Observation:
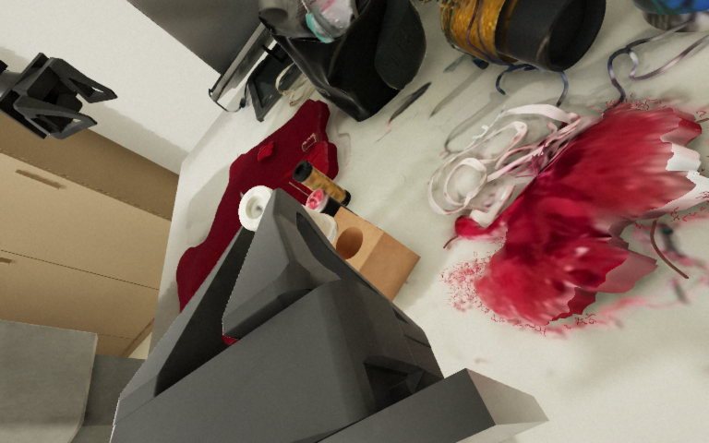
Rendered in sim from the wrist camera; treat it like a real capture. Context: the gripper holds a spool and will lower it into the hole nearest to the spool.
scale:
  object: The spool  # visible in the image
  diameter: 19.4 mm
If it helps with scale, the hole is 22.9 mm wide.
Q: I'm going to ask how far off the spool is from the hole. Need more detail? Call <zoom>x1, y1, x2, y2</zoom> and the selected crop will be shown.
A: <zoom>200, 120, 390, 310</zoom>
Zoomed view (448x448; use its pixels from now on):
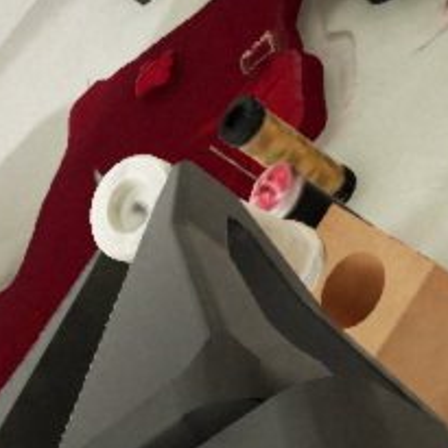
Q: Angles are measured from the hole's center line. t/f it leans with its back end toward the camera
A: true
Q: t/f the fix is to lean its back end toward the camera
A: false
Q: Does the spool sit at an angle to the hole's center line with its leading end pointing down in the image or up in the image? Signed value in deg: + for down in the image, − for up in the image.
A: -6
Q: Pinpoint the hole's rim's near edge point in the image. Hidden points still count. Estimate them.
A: (377, 303)
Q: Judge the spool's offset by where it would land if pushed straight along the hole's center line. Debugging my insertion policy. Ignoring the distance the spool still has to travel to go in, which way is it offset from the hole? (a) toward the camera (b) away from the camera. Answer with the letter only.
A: a
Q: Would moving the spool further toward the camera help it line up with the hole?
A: No
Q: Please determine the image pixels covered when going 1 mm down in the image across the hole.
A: 3.7
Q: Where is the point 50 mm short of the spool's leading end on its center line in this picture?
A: (156, 214)
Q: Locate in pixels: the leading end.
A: (293, 262)
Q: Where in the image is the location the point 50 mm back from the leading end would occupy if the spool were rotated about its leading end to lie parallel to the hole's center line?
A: (121, 164)
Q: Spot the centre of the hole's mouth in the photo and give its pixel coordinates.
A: (351, 289)
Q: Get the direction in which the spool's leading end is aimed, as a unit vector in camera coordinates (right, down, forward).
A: [0.42, 0.21, 0.88]
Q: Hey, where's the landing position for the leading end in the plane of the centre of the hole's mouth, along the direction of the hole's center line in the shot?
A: (353, 296)
